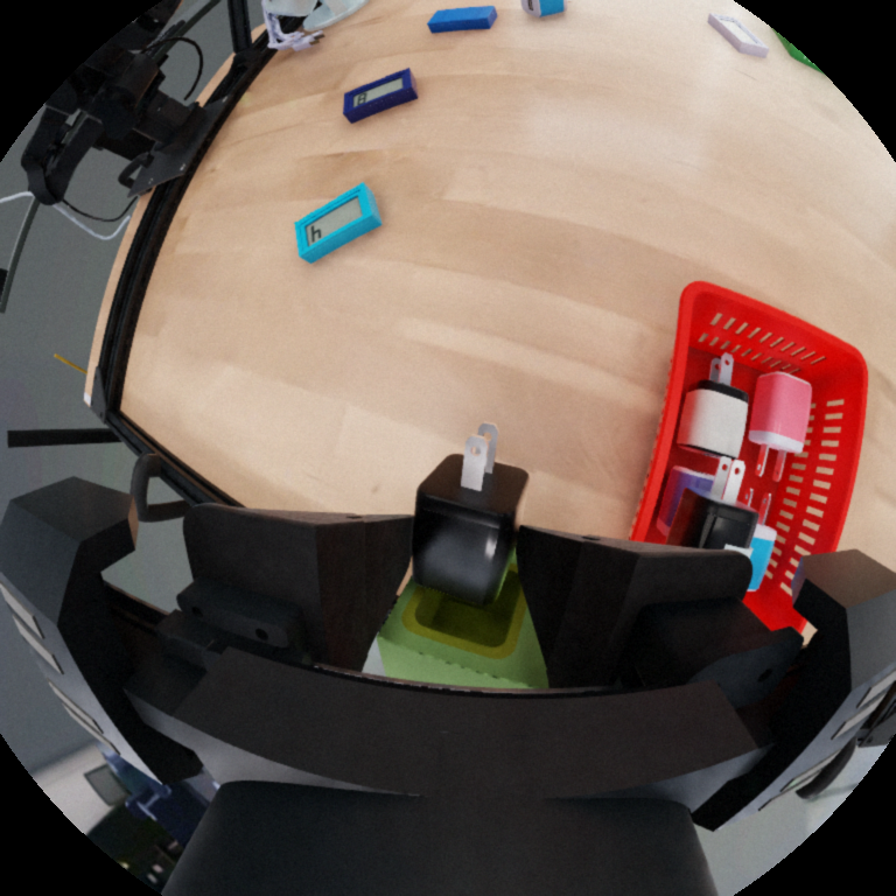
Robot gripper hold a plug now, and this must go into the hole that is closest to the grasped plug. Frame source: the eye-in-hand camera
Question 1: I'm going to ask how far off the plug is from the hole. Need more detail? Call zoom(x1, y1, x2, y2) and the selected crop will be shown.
zoom(280, 350, 630, 700)
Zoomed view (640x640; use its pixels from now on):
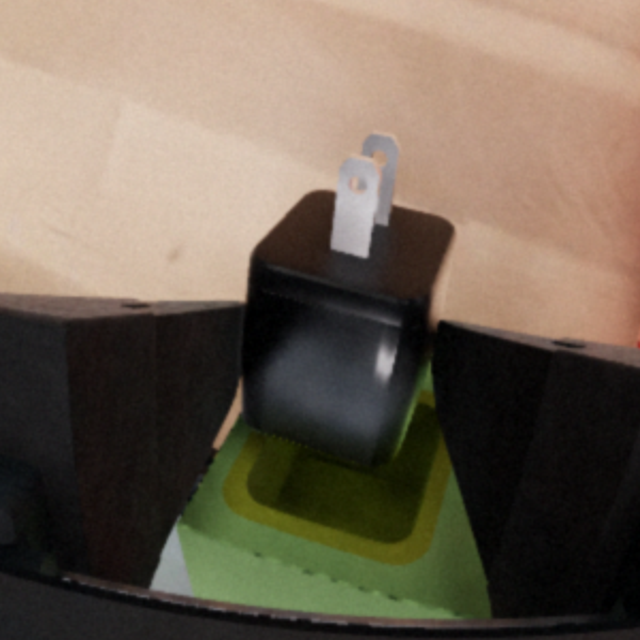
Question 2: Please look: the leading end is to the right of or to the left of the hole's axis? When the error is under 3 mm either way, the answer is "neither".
Left
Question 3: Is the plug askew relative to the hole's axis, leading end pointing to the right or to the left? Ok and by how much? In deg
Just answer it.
1° left
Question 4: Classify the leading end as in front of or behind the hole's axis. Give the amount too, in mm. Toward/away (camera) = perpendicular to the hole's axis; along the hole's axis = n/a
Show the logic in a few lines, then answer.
Leading end at [336, 403], hole at [349, 452]
Gap along the axis ≈ 2.5 mm
Pushed straight in, it lands at [335, 411]
Its miss has a component of 39.6 px away from the viewer
Scale that way ≈ 3.96 px/mm
Offset = 39.6 / 3.96 = 10.0 mm
So: 10.0 mm behind
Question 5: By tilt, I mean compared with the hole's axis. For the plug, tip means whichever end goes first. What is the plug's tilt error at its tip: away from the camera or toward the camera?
The tip is off by 9° toward the camera.
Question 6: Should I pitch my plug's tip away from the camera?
Yes.
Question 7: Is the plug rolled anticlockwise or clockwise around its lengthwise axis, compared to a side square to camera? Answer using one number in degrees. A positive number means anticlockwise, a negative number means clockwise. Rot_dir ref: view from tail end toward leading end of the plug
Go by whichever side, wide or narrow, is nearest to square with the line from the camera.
-13
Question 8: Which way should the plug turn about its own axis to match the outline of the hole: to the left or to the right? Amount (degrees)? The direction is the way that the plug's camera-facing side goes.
1° right
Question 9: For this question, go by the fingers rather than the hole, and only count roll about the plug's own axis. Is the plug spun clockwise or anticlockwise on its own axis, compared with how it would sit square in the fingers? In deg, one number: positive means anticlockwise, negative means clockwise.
-16
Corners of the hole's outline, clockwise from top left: [302, 369], [448, 409], [408, 550], [236, 496]
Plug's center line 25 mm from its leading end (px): [351, 303]
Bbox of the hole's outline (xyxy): [236, 369, 448, 550]
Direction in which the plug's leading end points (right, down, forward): [-0.08, 0.91, 0.40]
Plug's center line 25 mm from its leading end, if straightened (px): [346, 316]
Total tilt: 9°
